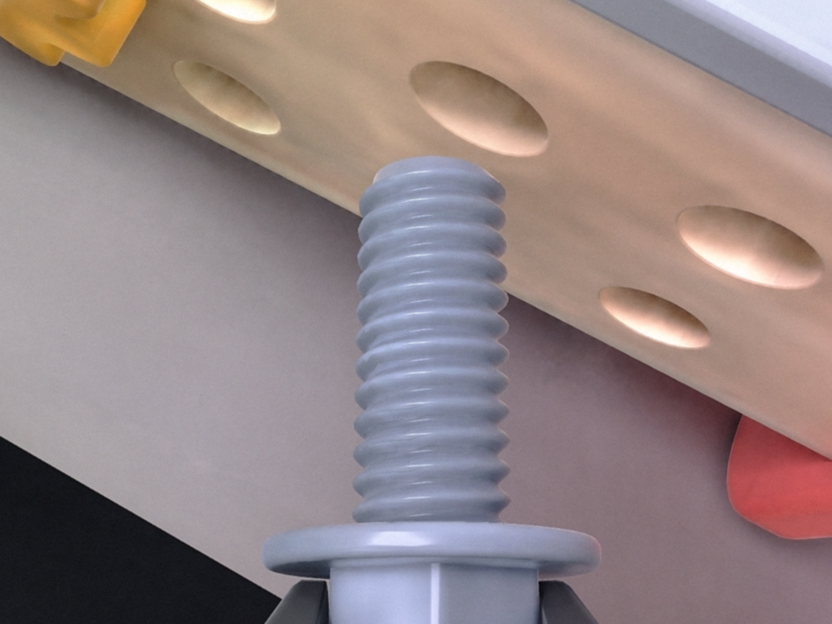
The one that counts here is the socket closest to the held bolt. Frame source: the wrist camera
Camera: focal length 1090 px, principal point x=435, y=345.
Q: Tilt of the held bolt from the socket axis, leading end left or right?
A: left
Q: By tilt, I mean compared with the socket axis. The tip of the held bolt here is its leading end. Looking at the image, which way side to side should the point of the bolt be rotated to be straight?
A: Right
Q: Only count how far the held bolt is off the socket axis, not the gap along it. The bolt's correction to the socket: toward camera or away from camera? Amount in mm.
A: Away from camera, 4.2 mm.
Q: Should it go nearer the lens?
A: No
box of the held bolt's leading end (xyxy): [370, 151, 502, 207]
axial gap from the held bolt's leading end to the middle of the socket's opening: 11.7 mm
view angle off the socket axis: 64°
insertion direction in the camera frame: [0.44, -0.86, 0.24]
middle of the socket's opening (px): x=478, y=110
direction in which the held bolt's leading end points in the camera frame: [0.00, -0.96, 0.28]
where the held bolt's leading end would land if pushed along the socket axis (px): x=483, y=93
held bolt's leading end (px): x=436, y=181
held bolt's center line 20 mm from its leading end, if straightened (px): x=352, y=340
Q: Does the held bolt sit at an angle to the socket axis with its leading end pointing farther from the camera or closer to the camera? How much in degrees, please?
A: 6° farther
